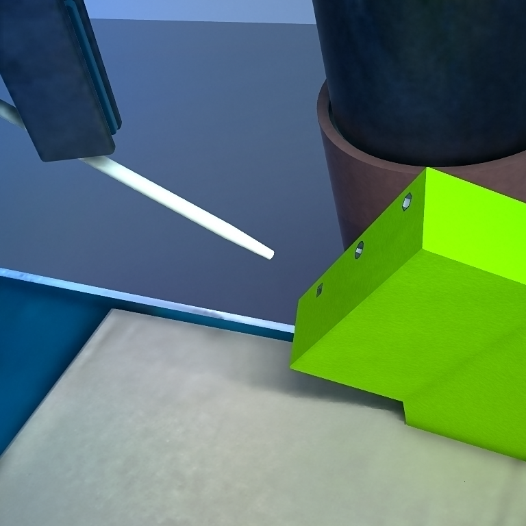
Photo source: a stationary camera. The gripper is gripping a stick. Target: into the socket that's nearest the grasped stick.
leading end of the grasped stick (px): (272, 255)
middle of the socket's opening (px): (359, 250)
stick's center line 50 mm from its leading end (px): (143, 185)
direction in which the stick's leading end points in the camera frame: [0.81, 0.44, 0.39]
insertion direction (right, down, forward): [0.92, 0.30, 0.24]
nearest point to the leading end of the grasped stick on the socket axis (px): (284, 224)
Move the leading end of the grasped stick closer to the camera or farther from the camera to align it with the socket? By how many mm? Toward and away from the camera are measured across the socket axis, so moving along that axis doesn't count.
closer, 2.9 mm
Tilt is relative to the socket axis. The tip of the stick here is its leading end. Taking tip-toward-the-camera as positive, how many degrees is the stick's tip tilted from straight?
-9 degrees
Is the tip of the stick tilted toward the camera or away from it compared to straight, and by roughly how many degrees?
Away from the camera, 9°
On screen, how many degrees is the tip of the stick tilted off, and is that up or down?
10°, down
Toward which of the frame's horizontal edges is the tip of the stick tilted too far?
Toward the bottom edge
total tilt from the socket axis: 13 degrees
